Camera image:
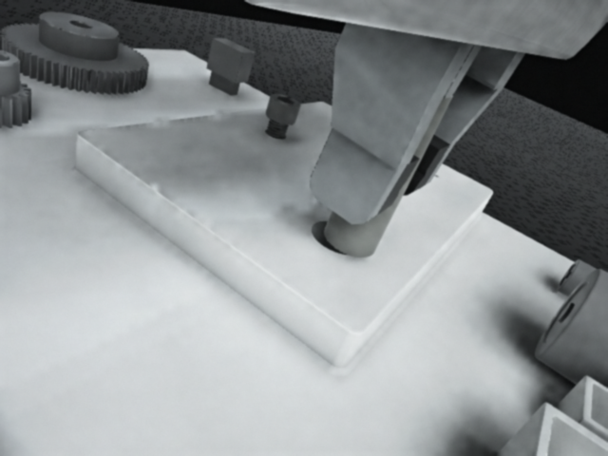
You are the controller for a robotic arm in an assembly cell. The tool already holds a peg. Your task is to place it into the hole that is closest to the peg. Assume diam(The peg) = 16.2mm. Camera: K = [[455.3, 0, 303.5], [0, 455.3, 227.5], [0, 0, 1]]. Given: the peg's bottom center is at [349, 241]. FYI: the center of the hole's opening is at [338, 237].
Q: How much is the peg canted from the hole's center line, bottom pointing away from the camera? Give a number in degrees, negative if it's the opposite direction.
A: 0

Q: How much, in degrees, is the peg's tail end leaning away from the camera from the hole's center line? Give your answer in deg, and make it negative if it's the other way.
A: 0

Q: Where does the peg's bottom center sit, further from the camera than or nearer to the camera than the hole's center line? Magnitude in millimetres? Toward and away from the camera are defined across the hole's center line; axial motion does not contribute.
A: 1.2 mm nearer

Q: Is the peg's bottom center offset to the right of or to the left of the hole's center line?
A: right

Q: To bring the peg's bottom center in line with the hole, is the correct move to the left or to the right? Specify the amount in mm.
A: 3.4 mm left
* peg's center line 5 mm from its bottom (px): [355, 227]
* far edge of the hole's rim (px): [343, 225]
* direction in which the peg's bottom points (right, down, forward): [-0.32, 0.81, 0.50]
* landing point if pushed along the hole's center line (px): [348, 243]
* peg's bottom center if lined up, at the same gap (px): [339, 234]
